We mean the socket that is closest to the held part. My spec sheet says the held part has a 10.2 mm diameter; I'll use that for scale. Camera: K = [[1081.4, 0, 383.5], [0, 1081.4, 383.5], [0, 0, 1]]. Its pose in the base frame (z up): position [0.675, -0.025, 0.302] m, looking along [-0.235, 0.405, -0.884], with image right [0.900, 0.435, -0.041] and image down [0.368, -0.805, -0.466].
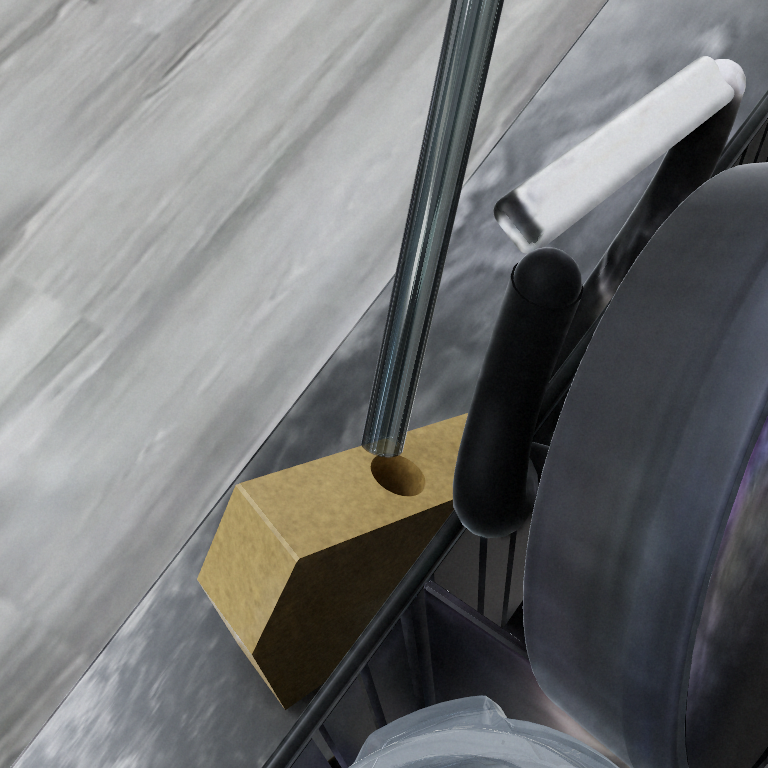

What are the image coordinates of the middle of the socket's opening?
(398, 474)

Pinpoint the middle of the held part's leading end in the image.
(381, 446)

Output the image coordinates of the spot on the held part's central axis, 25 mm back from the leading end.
(402, 352)

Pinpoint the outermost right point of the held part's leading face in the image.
(402, 452)

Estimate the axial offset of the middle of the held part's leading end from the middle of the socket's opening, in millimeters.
2.6

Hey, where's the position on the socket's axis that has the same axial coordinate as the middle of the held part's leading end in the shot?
(402, 466)

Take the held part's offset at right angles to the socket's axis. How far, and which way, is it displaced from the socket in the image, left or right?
6.5 mm left

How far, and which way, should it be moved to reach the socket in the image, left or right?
6.5 mm right

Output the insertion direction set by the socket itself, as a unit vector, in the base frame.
[-0.19, -0.52, -0.83]

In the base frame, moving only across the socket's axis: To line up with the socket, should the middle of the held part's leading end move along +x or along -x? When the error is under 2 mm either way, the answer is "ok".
+x

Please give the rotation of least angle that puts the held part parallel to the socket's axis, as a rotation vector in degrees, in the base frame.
[5, 11, -8]

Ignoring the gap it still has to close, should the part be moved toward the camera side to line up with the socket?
Yes

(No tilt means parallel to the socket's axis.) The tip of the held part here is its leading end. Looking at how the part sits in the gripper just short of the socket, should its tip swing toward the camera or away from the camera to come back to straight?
Its tip should swing 7° away from the camera.

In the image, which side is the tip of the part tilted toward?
Right

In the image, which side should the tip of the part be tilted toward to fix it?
Left
